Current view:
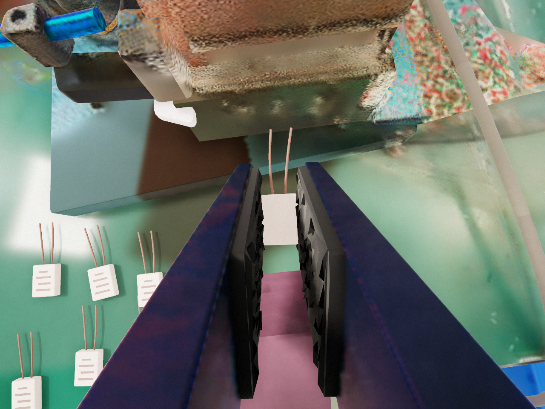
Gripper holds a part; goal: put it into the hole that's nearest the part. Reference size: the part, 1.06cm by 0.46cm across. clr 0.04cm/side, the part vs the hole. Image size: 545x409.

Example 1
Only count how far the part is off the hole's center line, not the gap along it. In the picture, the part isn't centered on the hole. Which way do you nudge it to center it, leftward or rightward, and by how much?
Leftward, 9.7 mm

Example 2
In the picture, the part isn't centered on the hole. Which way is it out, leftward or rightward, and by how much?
Rightward, 9.7 mm

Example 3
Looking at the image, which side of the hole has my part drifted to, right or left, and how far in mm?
Right, 9.7 mm

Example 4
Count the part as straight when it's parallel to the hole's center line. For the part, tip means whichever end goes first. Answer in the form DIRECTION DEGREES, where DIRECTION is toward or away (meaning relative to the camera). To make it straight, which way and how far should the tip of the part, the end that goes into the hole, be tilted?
away 18.3

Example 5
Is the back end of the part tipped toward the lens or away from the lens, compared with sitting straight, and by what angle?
Away from the lens, 18.3°

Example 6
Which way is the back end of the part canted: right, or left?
It's canted right.

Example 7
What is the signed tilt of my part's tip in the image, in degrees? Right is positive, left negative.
-4.4°

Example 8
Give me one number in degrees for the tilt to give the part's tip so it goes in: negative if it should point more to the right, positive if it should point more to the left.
-4.4°

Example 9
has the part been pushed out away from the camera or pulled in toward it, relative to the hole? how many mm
pulled in toward the camera, 3.3 mm
